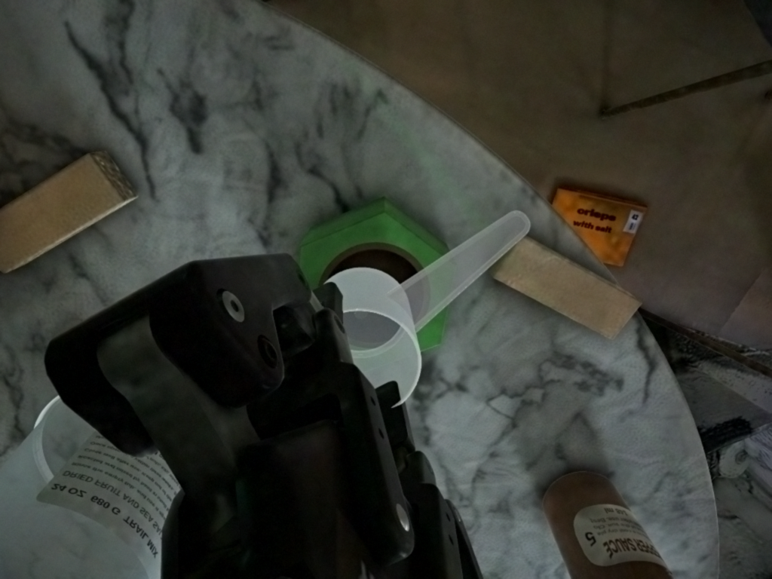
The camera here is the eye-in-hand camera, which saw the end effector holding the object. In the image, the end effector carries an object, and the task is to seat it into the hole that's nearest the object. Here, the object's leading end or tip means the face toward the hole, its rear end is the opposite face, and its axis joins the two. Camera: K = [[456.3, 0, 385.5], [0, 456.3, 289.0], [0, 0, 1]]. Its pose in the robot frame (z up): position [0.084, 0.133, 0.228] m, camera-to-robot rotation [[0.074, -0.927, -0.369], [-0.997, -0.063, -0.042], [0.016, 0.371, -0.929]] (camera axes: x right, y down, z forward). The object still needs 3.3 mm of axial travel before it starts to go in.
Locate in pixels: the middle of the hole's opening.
(373,297)
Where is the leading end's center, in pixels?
(361,312)
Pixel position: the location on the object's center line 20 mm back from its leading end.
(359,332)
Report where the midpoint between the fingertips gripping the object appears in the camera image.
(346,348)
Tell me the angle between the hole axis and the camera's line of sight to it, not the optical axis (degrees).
23
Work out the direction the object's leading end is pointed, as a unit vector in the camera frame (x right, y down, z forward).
[-0.03, -0.37, 0.93]
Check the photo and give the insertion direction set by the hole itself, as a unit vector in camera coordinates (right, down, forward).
[-0.02, -0.37, 0.93]
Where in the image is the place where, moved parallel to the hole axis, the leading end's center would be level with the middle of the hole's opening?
(361,309)
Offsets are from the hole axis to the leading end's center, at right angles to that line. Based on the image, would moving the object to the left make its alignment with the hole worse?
Yes
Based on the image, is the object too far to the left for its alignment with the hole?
Yes
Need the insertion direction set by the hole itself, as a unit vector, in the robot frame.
[0.00, 0.00, -1.00]
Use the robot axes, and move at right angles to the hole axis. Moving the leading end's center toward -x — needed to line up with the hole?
no
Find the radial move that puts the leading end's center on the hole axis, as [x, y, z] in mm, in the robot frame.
[6.2, -5.4, 0.0]
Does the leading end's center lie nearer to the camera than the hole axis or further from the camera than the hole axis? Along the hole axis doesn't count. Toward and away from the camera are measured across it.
further
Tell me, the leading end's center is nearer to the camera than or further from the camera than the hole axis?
further
